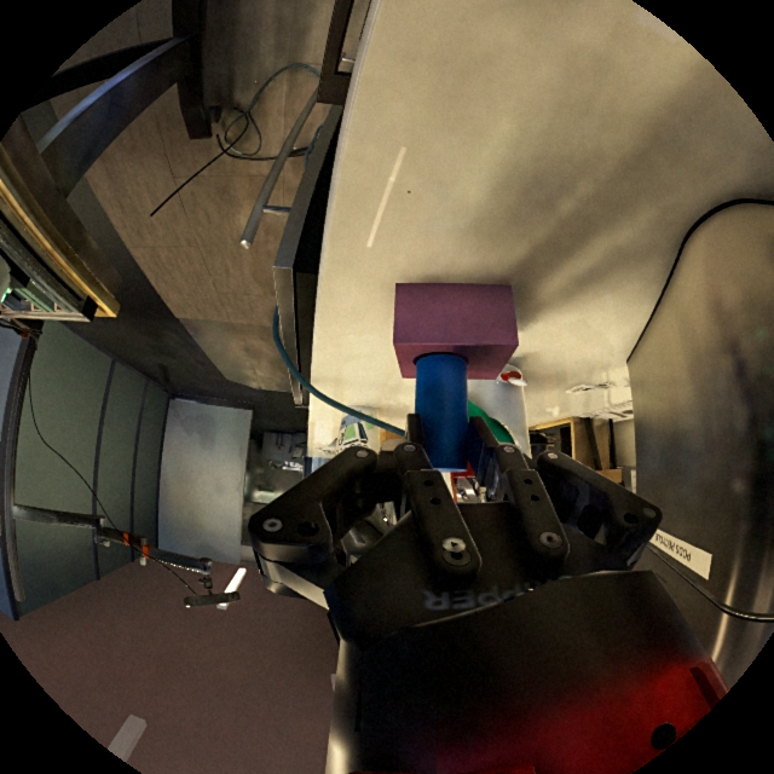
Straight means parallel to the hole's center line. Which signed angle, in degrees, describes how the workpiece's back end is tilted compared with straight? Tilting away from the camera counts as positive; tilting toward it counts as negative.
-3.6°

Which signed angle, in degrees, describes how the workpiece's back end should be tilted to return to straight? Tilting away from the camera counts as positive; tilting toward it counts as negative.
+3.6°
